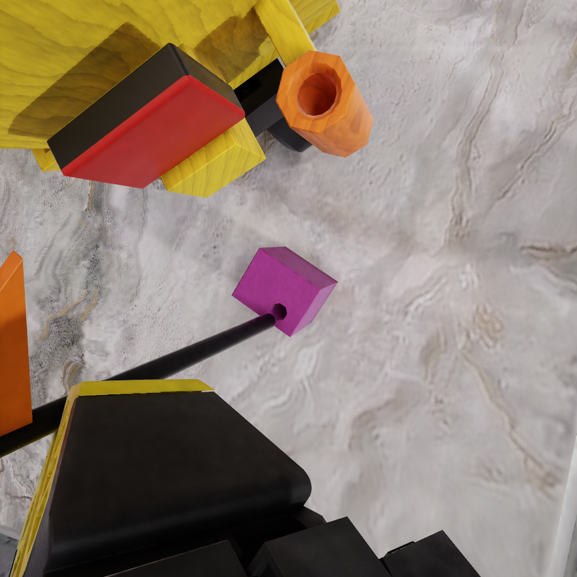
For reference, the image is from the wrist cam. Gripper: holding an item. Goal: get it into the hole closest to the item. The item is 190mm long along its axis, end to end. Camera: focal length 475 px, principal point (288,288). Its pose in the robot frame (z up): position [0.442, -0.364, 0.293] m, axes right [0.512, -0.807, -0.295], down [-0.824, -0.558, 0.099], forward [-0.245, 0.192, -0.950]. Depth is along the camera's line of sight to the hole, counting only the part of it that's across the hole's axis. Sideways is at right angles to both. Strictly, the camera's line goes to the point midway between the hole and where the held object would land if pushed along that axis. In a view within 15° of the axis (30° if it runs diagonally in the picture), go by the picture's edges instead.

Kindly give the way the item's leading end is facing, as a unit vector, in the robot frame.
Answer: [0.10, -0.08, -0.99]

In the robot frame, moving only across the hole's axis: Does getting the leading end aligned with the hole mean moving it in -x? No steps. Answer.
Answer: no

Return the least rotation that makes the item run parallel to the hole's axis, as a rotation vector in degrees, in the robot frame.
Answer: [5, 6, 0]

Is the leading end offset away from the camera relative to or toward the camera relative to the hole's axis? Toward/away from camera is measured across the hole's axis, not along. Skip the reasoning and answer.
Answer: away

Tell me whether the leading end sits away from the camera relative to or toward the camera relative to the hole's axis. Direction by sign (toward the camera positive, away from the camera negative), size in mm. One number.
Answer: -5.7

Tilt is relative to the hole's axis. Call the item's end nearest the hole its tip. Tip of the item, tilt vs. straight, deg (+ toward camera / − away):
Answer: 8°

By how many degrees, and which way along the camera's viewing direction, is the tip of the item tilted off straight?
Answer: 8° toward the camera

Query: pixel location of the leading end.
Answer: (270,320)

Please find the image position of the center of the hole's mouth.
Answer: (278,312)

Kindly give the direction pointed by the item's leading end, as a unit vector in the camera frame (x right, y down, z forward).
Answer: [0.41, -0.14, 0.90]

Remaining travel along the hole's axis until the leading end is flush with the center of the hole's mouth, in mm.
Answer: 1.8 mm

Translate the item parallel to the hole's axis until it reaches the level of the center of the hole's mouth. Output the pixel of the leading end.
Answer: (271,319)
